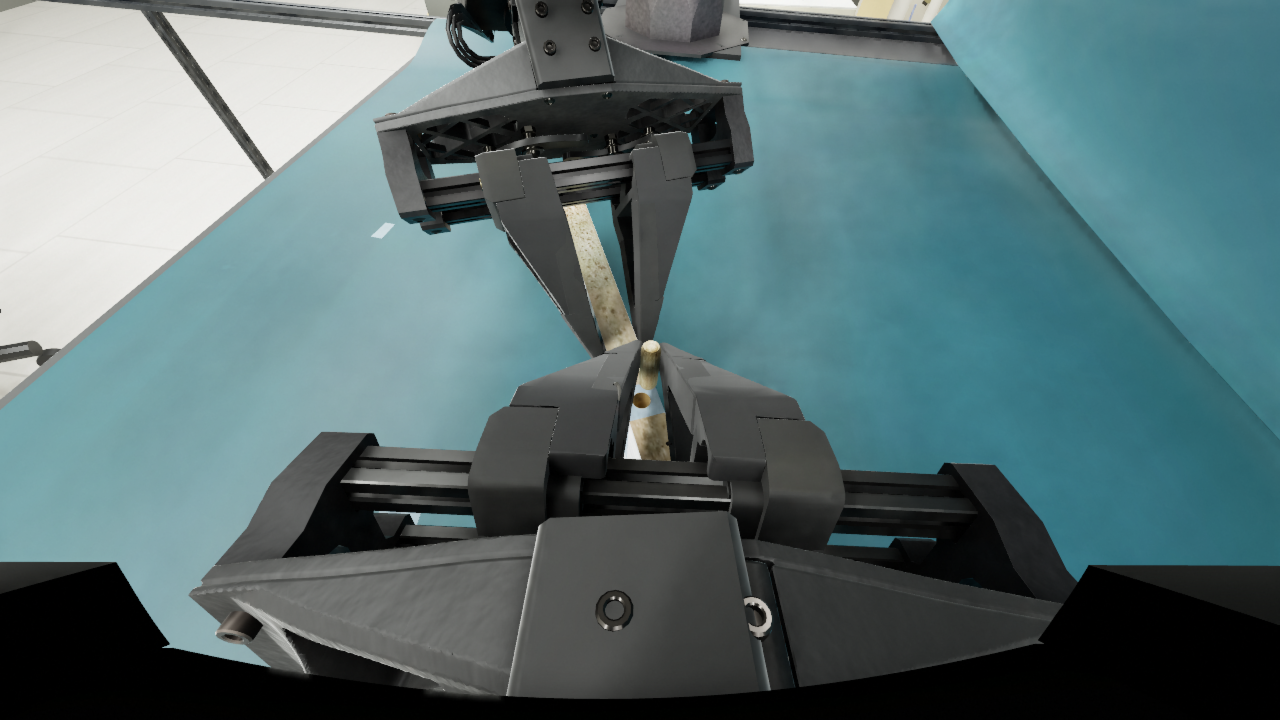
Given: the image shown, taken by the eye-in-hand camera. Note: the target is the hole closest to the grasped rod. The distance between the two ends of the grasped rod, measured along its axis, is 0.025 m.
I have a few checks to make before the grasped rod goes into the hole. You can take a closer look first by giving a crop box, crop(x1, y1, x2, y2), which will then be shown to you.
crop(600, 310, 700, 410)
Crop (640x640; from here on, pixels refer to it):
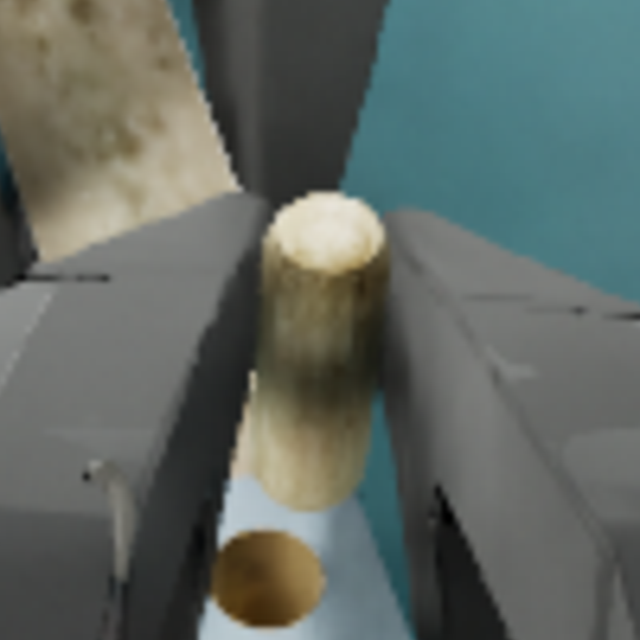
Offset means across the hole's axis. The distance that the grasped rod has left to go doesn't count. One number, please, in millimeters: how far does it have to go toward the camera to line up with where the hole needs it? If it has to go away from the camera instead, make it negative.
+5.1 mm
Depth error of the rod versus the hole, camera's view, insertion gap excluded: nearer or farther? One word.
farther
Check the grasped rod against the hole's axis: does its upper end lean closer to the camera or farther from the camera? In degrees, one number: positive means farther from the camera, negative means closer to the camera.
4
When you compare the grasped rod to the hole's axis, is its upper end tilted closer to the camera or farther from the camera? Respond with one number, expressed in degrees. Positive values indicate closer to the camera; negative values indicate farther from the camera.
-4
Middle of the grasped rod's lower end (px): [305, 474]
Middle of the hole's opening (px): [265, 578]
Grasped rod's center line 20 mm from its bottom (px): [324, 283]
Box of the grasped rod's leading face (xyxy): [247, 428, 364, 522]
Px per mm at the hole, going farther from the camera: 12.6
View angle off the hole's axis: 31°
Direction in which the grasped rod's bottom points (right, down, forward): [-0.04, 0.64, 0.77]
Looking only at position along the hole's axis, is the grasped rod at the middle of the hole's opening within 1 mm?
No
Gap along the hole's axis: 0.56 cm
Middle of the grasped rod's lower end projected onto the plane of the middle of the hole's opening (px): [301, 518]
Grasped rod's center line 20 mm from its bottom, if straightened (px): [322, 300]
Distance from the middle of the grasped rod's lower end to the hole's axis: 0.56 cm
